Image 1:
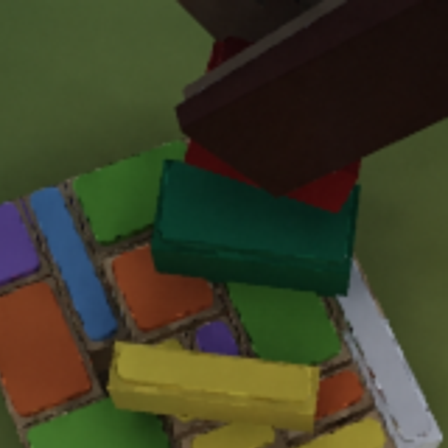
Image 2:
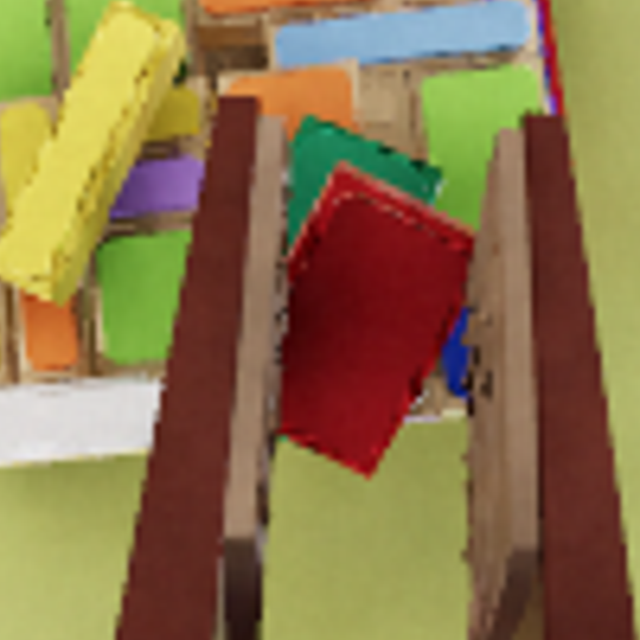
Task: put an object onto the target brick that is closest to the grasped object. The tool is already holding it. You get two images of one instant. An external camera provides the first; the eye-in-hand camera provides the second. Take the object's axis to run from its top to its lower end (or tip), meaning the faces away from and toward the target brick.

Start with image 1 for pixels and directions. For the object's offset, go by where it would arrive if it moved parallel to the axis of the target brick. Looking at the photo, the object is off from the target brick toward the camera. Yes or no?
No

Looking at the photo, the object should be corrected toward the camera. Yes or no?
Yes

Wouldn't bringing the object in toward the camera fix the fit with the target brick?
Yes

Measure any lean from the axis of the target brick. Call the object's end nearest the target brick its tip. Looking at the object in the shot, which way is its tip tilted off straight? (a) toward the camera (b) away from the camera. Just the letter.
a

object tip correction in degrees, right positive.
15

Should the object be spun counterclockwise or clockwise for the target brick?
Counterclockwise

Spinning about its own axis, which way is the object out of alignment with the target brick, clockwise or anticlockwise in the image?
It's out clockwise.

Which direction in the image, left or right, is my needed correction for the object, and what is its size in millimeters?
Left, 2.5 mm

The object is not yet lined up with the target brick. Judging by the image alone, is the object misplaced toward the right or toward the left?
Toward the right

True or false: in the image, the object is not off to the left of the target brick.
True
